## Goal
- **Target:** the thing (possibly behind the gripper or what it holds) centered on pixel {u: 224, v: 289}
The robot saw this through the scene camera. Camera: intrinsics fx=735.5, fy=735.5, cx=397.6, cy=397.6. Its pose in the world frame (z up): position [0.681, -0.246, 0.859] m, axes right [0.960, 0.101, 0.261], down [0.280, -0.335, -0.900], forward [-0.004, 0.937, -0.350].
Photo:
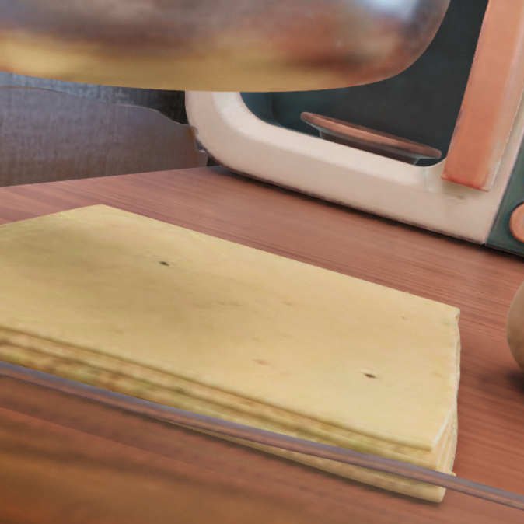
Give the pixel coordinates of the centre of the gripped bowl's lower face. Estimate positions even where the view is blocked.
(182, 57)
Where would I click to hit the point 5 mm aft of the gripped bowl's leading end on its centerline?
(181, 28)
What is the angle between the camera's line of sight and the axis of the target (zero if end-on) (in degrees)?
74°
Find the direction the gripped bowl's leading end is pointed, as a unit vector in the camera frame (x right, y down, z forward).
[-0.08, 0.85, 0.52]
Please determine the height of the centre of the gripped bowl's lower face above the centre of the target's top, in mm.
43.7 mm
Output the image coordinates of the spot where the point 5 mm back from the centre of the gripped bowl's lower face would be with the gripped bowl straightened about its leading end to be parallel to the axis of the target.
(186, 29)
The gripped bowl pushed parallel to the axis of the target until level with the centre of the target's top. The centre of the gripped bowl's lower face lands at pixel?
(151, 270)
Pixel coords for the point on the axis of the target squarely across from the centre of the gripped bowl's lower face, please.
(263, 80)
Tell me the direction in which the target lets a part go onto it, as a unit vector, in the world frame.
[0.00, 0.00, -1.00]
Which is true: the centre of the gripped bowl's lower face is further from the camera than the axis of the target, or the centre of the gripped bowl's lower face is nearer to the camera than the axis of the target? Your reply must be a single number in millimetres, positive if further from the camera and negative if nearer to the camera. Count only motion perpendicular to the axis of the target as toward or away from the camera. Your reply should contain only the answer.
3.5
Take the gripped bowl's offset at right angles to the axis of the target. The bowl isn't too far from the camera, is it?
Yes, it is.
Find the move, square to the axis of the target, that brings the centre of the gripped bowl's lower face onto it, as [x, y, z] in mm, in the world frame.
[16.0, 1.7, 0.0]
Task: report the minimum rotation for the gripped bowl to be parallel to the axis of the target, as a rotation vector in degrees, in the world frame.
[-11, 9, 0]
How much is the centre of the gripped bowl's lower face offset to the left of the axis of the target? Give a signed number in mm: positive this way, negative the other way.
15.7
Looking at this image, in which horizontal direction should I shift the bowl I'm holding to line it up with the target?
To the right.
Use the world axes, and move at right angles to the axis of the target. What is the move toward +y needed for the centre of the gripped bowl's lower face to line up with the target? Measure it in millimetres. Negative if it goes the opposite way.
1.7
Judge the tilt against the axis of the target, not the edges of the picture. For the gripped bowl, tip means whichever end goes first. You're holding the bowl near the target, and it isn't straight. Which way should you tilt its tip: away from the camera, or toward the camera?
toward
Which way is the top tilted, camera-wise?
Toward the camera.
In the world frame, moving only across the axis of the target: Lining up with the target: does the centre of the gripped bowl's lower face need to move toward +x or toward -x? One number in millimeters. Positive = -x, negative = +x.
-16.0
